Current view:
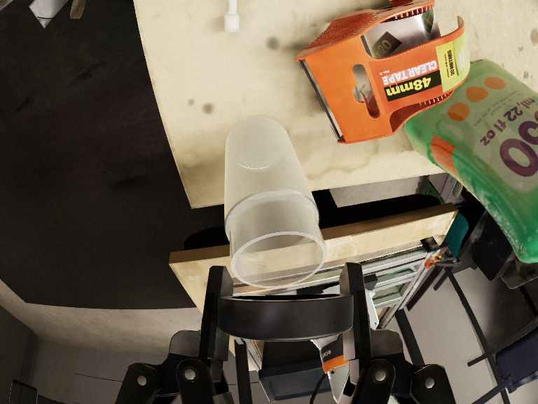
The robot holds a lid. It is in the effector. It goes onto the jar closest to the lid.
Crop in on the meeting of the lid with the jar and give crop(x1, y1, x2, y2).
crop(160, 170, 390, 400)
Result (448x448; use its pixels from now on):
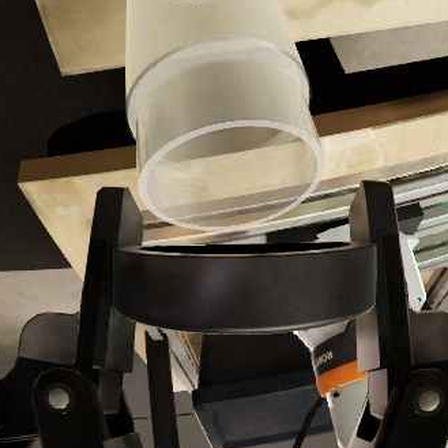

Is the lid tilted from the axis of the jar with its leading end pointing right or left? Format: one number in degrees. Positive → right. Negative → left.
10

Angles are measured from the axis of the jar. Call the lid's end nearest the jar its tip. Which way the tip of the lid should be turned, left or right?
It should be turned to the left.

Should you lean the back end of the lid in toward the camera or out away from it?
toward

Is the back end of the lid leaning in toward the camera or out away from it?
away

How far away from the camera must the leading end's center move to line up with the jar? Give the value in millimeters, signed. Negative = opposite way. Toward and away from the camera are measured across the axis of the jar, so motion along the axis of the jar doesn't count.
0.5

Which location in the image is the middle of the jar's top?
(233, 183)

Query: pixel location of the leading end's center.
(244, 248)

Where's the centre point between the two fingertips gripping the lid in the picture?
(245, 191)

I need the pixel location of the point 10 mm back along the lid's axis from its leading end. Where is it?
(245, 297)

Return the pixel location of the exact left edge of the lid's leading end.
(117, 246)

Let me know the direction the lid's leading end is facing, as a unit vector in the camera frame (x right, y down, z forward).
[-0.01, -0.95, 0.32]

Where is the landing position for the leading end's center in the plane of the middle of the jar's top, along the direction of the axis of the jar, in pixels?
(232, 182)
